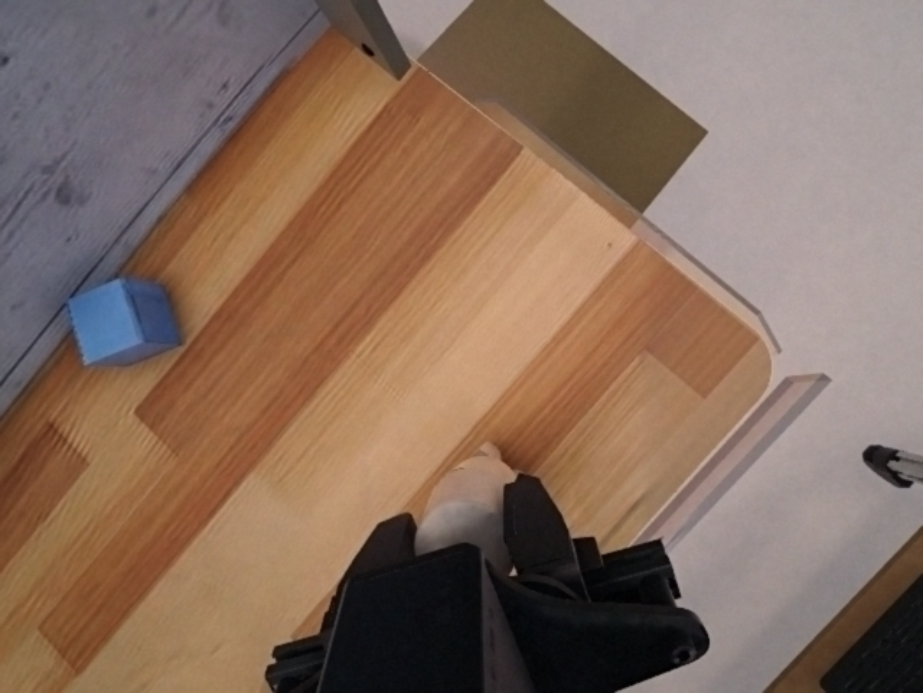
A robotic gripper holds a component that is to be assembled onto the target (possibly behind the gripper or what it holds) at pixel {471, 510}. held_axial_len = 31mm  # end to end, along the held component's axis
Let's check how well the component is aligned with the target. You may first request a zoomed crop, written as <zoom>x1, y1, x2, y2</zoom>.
<zoom>360, 440, 550, 630</zoom>
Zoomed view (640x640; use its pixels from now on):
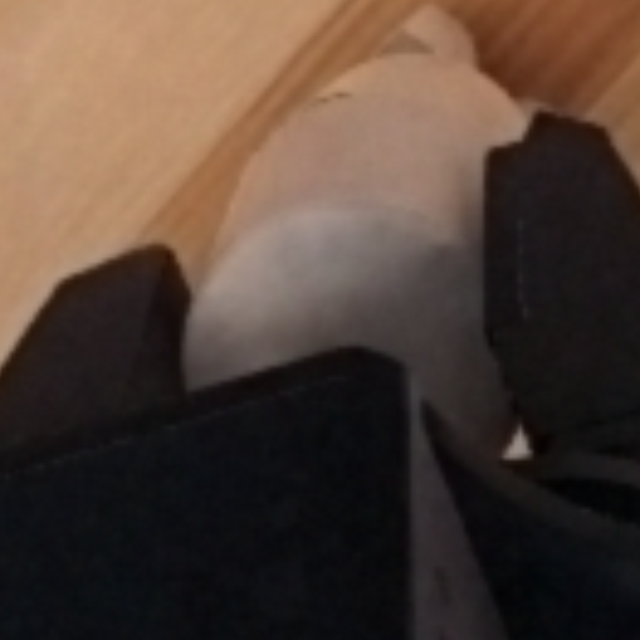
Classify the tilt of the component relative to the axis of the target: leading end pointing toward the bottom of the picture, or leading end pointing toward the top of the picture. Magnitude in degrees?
9° up
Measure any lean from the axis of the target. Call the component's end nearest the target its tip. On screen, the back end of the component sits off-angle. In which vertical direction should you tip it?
Up
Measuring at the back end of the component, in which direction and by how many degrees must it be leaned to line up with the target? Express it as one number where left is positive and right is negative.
+4°
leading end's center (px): (382, 235)
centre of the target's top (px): (374, 236)
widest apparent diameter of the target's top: 299 px
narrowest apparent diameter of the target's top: 286 px
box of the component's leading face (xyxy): [231, 87, 535, 380]
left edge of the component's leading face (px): (232, 234)
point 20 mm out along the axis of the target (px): (340, 280)
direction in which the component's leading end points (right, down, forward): [0.09, -0.12, 0.99]
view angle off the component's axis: 21°
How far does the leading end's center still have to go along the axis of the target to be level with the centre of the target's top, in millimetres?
Unclear from nearly end-on: probably 0 to 14 mm. A look from the side would help.
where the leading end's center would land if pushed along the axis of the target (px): (390, 224)
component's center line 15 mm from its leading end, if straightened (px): (357, 268)
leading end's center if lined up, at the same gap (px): (365, 248)
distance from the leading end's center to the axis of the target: 2.0 mm
